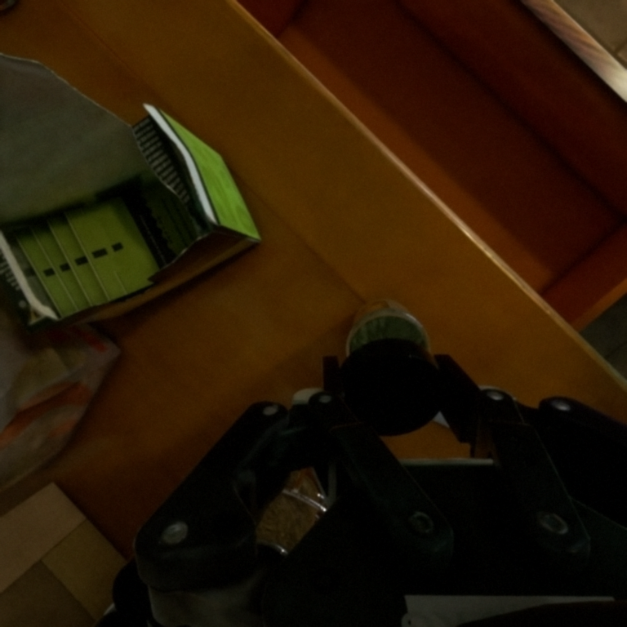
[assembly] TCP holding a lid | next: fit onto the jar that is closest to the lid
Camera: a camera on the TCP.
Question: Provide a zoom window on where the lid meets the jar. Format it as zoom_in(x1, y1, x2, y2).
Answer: zoom_in(290, 270, 500, 480)
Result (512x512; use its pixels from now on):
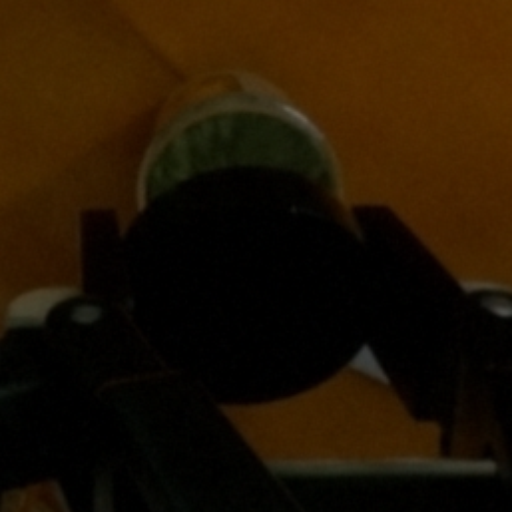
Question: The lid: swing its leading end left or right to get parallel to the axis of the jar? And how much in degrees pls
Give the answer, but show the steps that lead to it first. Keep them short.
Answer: Leading end at (237, 268)
10 mm back along its center line: (247, 305)
If it were straight, that would be at (240, 285)
The difference has a component of 7.9 px right
At about 5.89 px/mm, that's 7.9 / 5.89 = 1.3 mm
Its rear end leans asin(1.3 / 10) = 7° that way, so its leading end points left
So: right, 7°
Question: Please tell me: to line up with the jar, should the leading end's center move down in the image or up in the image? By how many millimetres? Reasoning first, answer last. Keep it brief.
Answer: Leading end at (237, 268), jar at (240, 198)
Gap along the axis ≈ 22.2 mm
Pushed straight on, it lands at (233, 237)
Its miss has a component of 39.1 px down in the image
Scale that way ≈ 4.71 px/mm
Offset = 39.1 / 4.71 = 8.3 mm
So: up, 8.3 mm
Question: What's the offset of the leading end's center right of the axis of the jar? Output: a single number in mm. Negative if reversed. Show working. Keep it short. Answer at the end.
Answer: Leading end at (237, 268), jar at (240, 198)
Gap along the axis ≈ 22.2 mm
Pushed straight on, it lands at (233, 237)
Its miss has a component of 6.1 px left
Scale that way ≈ 4.9 px/mm
Offset = 6.1 / 4.9 = 1.2 mm
So: -1.2
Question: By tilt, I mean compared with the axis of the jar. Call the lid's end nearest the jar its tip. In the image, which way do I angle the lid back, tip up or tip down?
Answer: Tip down
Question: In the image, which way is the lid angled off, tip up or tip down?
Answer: Tip up
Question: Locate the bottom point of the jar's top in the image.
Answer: (238, 285)
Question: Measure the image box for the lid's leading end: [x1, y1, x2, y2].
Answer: [115, 165, 362, 359]
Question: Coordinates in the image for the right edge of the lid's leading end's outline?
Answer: (362, 263)
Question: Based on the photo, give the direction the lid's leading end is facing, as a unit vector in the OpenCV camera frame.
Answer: [0.01, -0.48, 0.88]
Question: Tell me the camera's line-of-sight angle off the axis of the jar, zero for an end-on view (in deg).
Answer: 13°
